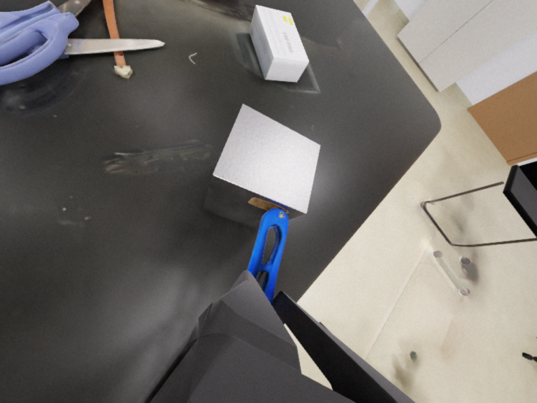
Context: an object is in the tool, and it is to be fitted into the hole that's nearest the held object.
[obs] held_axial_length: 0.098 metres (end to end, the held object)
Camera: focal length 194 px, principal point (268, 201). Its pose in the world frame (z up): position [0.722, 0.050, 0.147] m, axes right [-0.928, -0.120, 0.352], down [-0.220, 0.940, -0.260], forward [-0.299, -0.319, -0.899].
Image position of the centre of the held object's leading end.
(278, 209)

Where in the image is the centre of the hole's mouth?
(269, 206)

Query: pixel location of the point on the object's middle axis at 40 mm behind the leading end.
(262, 272)

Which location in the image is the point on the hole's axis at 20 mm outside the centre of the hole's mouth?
(261, 235)

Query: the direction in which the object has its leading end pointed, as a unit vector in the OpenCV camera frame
[0.26, -0.91, 0.34]

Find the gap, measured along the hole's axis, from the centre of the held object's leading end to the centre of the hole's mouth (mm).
1.3 mm

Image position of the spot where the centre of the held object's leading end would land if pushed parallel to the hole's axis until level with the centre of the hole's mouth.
(279, 208)

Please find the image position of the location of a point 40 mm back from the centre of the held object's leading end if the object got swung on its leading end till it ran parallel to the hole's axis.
(262, 271)

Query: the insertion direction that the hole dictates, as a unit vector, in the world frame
[-0.15, -0.99, 0.00]

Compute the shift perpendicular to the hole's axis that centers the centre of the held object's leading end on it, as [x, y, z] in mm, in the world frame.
[5.4, -0.8, -4.7]

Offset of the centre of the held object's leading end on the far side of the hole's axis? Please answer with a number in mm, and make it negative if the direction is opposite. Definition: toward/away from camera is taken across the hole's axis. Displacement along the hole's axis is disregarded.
-2.8

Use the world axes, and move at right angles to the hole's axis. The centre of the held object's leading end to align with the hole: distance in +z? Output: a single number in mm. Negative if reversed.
-4.7
